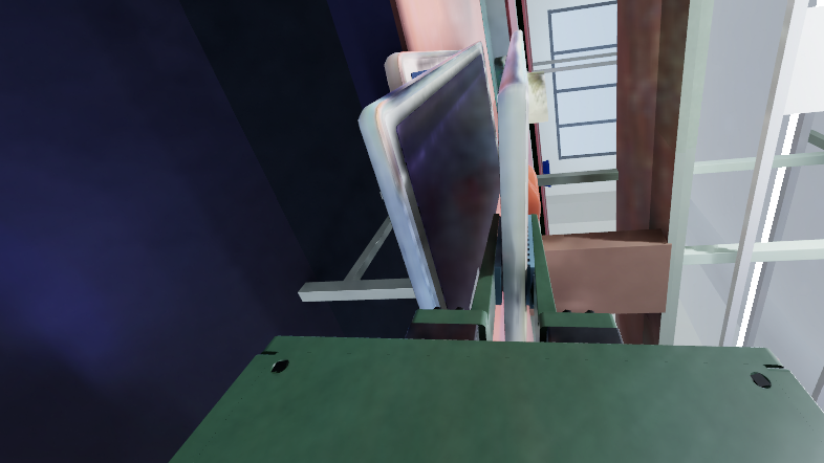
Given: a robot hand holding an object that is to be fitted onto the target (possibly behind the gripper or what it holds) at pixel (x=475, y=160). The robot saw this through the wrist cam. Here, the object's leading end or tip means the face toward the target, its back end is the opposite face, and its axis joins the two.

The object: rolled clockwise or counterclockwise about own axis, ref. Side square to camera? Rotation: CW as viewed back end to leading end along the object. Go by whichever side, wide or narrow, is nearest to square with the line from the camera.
counterclockwise
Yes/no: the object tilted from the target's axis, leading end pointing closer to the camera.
yes
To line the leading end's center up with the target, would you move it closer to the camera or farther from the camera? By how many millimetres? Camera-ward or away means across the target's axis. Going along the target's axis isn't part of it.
Hard to tell from this view: somewhere between 1.0 mm closer and 18.0 mm farther. I'd look again from closer, or from another side.
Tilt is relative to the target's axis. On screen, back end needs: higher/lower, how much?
Higher, 5°
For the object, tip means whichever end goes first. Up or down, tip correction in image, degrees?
Down 5°
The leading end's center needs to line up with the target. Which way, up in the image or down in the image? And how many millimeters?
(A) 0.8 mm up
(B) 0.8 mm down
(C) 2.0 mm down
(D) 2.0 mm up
C
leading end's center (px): (510, 155)
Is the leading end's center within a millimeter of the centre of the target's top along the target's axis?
no
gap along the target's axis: 33.1 mm
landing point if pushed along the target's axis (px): (473, 158)
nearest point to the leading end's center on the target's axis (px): (511, 157)
